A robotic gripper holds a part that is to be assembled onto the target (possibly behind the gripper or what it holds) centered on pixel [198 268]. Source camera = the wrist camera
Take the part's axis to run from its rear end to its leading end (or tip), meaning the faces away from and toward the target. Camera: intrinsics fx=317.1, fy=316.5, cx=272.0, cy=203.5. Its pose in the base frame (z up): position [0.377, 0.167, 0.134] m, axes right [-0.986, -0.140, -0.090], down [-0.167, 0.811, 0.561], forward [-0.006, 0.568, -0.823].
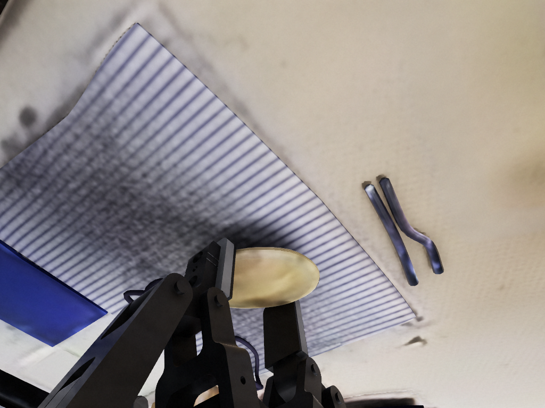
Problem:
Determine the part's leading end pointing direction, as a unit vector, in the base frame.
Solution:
[-0.07, -0.15, -0.99]
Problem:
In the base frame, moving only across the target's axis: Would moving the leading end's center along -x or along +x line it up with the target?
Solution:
+x
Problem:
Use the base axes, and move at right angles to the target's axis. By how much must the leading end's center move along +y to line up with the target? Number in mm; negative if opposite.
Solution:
13.2
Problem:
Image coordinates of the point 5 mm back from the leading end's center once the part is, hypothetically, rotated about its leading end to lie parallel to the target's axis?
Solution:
(252,282)
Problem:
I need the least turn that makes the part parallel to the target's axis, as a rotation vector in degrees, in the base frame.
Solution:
[9, -4, 0]
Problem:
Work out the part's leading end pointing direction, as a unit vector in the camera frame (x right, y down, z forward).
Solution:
[0.18, -0.66, 0.73]
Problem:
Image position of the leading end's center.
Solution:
(253,276)
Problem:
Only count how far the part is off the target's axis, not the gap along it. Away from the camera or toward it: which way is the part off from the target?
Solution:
toward
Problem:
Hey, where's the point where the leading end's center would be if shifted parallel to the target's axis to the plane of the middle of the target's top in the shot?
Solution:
(256,261)
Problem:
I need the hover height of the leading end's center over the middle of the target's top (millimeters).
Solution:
10.9
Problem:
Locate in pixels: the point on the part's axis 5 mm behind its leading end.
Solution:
(251,283)
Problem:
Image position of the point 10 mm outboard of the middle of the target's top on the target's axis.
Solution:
(193,280)
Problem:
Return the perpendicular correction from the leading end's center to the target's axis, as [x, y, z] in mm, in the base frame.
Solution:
[34.1, 13.2, 0.0]
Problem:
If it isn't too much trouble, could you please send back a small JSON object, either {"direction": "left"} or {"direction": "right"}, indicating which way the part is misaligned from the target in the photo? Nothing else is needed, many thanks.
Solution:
{"direction": "right"}
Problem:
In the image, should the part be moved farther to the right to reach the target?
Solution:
No
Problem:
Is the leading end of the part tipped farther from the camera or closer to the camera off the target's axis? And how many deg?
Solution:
9° closer
